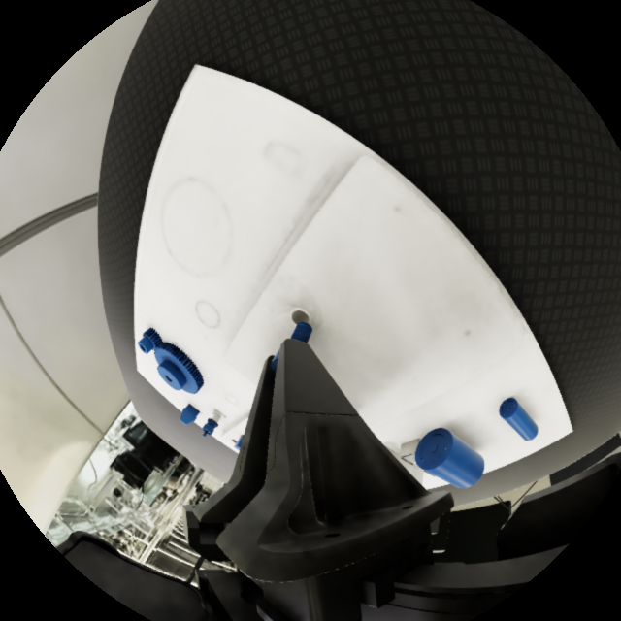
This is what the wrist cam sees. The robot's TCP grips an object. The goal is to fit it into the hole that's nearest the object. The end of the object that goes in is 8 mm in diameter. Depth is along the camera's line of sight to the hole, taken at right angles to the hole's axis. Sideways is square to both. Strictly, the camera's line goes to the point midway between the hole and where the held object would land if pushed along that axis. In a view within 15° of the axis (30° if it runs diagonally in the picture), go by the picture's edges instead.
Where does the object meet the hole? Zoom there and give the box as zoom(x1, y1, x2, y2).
zoom(250, 290, 350, 390)
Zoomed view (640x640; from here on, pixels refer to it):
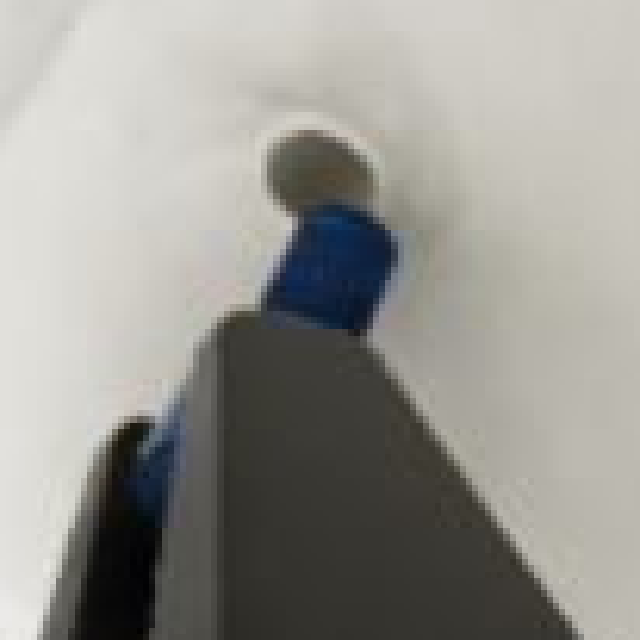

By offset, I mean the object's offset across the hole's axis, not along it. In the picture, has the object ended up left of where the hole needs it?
No

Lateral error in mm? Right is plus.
4 mm
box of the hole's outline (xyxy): [266, 133, 376, 232]
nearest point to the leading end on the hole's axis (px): (313, 193)

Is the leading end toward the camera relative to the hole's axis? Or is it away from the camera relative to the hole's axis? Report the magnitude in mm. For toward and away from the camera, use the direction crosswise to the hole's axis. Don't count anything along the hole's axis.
away, 3 mm

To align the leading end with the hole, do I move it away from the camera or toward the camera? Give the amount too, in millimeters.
toward, 3 mm
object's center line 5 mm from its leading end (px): (327, 286)
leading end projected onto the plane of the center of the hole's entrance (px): (352, 234)
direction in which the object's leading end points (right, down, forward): [0.25, -0.54, 0.80]
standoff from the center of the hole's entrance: 1 mm
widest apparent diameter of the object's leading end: 107 px
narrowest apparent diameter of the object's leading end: 80 px
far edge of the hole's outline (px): (297, 221)
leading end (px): (346, 245)
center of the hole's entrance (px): (320, 183)
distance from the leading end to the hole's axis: 5 mm
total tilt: 5°
